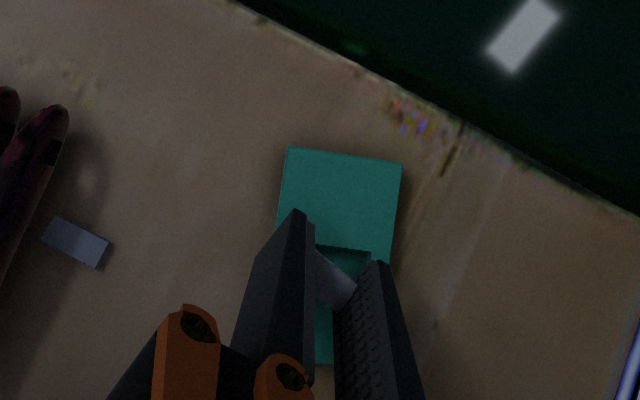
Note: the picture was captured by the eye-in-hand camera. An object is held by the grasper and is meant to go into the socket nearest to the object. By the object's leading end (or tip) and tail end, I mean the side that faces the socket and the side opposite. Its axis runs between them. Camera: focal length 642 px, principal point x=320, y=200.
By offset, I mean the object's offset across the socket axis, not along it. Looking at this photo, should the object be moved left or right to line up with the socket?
It should be moved right.
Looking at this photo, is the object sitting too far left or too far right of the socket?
It's sitting too far left.
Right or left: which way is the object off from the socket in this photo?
It's off to the left.
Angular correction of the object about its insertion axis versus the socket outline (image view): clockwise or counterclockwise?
counterclockwise
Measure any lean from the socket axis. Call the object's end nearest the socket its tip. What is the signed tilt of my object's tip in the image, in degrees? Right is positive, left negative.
-8°
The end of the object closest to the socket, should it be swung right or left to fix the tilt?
It should be swung right.
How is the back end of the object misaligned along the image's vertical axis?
Tilted down
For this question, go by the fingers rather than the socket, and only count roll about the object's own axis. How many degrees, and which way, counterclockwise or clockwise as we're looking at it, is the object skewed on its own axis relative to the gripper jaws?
7 degrees clockwise
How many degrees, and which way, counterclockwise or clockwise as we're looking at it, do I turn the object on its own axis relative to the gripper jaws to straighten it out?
7 degrees counterclockwise
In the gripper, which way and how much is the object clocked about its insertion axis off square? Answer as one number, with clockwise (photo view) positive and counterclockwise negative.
7°
